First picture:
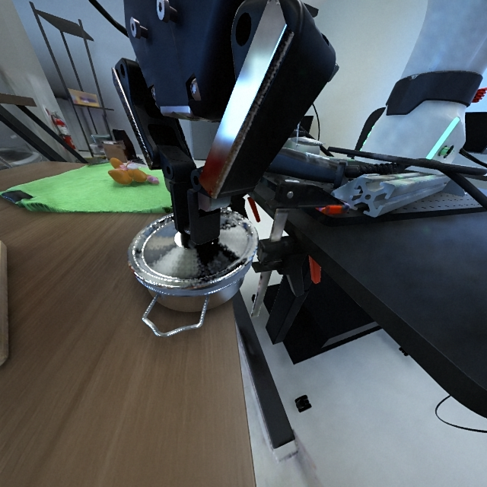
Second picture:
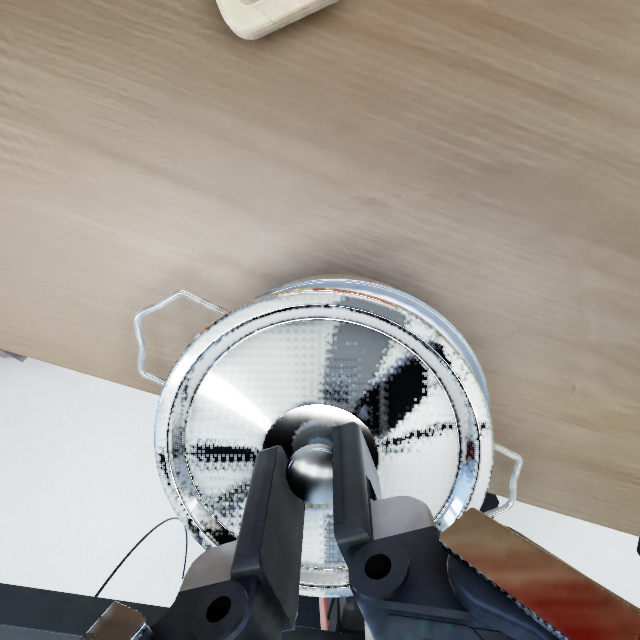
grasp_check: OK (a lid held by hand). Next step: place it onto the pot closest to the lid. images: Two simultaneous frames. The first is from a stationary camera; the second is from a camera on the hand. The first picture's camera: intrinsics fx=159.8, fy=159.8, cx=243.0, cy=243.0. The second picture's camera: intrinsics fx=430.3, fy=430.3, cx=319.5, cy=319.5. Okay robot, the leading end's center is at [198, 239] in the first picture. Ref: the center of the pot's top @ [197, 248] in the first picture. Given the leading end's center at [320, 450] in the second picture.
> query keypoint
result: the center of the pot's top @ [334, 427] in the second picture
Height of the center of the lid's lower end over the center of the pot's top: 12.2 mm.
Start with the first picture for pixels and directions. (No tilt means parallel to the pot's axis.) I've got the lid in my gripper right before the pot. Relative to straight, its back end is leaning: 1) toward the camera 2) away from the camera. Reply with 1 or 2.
1
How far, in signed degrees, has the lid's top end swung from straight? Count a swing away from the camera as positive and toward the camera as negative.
-3°
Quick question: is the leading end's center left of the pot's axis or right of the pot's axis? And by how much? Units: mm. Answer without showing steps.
Right, 1.0 mm
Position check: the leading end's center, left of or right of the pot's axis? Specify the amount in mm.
Right, 1.0 mm
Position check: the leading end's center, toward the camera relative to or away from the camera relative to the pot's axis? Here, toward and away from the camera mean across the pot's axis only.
Toward
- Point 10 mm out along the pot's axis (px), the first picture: [196, 238]
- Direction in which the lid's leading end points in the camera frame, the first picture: [-0.01, 0.77, 0.63]
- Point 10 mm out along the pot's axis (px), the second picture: [334, 446]
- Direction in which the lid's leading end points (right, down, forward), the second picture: [0.06, -0.23, 0.97]
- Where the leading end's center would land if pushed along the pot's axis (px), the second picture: [321, 427]
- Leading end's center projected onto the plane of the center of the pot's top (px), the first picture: [199, 250]
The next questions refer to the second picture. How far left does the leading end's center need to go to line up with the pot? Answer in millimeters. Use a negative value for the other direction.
-4.1
